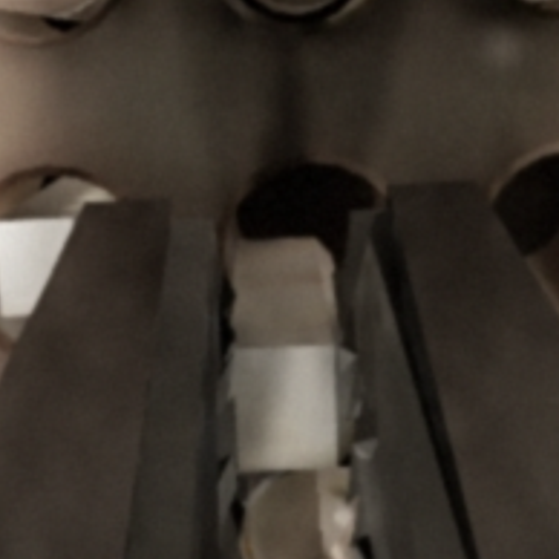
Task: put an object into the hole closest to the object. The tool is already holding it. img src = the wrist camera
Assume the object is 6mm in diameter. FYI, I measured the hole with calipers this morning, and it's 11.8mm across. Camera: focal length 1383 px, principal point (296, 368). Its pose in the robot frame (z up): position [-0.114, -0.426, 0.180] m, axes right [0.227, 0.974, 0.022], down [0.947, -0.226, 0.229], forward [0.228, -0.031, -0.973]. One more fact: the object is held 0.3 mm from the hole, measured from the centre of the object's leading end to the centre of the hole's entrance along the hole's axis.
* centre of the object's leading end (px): (285, 283)
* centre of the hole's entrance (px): (314, 255)
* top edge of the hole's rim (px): (315, 161)
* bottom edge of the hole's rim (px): (314, 345)
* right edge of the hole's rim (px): (407, 254)
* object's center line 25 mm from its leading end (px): (291, 398)
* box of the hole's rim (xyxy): [223, 162, 405, 344]
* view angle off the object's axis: 13 degrees
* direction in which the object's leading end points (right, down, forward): [-0.02, -0.28, 0.96]
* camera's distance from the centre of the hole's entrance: 9.0 cm
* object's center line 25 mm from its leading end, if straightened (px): (292, 372)
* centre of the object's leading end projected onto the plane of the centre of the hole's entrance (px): (285, 282)

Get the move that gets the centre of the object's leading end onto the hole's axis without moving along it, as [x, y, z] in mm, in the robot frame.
[-1.3, 2.3, 0.0]

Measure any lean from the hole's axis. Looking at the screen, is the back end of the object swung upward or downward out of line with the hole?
downward

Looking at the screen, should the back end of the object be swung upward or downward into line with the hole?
upward

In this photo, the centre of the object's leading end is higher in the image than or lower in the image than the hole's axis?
lower

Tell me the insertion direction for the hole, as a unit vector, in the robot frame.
[0.00, 0.00, -1.00]

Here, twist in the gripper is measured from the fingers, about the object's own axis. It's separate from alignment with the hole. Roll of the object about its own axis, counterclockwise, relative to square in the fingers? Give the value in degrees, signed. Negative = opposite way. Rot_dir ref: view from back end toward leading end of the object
-1
